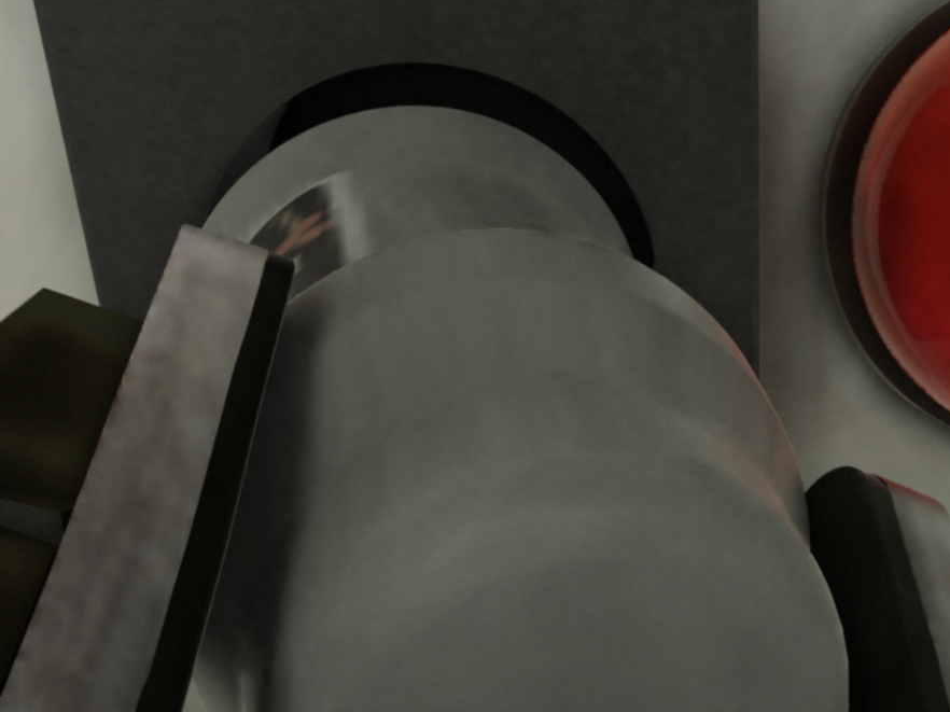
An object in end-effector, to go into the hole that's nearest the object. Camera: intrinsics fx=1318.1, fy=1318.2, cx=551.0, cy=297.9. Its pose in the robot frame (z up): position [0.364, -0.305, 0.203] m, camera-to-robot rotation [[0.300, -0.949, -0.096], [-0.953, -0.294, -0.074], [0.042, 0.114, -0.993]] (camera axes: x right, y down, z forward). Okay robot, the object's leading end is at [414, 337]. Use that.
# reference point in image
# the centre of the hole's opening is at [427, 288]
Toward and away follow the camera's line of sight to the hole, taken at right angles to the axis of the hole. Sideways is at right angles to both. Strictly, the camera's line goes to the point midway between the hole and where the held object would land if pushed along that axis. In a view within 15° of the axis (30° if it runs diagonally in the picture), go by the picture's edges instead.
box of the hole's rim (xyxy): [203, 63, 656, 485]
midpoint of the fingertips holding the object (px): [512, 464]
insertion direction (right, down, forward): [0.09, -0.40, 0.91]
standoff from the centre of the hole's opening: 7.3 mm
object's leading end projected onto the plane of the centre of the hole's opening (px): [427, 306]
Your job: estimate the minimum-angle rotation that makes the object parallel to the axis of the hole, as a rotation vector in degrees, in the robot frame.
[-13, -14, -4]
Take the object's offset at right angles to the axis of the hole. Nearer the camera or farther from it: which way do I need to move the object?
Nearer the camera.
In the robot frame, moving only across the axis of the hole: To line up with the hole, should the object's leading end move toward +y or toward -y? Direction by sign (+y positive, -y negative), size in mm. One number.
0.5
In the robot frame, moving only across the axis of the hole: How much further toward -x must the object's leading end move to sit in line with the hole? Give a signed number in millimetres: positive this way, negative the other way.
-1.8
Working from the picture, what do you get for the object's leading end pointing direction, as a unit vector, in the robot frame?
[0.08, 0.20, -0.98]
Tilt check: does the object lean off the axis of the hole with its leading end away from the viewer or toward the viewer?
away
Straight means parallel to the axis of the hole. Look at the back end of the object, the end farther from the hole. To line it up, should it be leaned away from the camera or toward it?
Away
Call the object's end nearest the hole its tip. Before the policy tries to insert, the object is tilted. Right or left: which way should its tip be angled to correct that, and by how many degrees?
Right, 11.6 degrees
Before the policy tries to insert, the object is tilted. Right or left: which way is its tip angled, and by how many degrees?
Left, 11.6 degrees
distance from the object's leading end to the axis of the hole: 2.0 mm
